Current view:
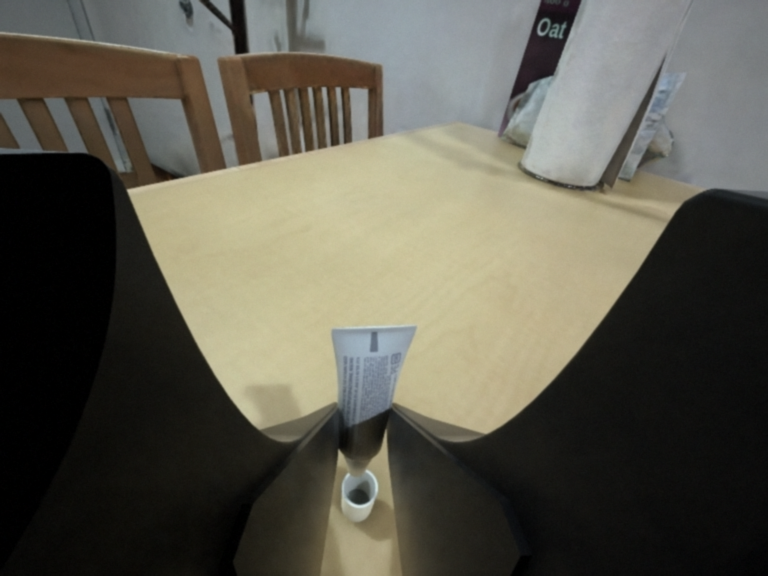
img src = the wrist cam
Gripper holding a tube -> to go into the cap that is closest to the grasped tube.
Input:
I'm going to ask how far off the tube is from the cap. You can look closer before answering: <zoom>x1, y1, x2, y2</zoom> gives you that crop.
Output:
<zoom>260, 420, 410, 570</zoom>
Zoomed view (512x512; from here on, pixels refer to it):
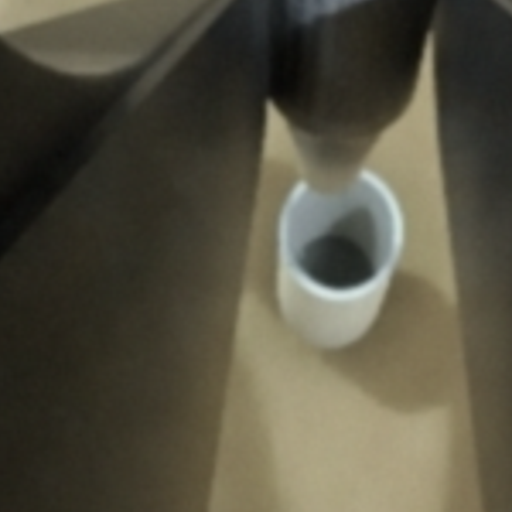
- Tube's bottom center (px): [329, 168]
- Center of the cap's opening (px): [341, 229]
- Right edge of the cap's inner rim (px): [393, 240]
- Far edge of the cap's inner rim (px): [351, 174]
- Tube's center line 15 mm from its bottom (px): [341, 76]
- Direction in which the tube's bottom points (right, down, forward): [-0.12, 0.88, 0.46]
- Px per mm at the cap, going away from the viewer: 9.0
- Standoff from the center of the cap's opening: 21 mm
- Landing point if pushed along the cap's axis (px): [315, 245]
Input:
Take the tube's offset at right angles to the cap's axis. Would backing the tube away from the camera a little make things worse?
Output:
No
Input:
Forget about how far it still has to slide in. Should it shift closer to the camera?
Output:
No
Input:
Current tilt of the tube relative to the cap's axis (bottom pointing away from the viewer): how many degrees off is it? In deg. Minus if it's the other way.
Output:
-10
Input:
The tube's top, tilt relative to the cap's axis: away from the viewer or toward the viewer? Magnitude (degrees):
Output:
10° away
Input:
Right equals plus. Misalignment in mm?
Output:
-3 mm
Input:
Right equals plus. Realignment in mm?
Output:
3 mm
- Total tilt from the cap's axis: 10°
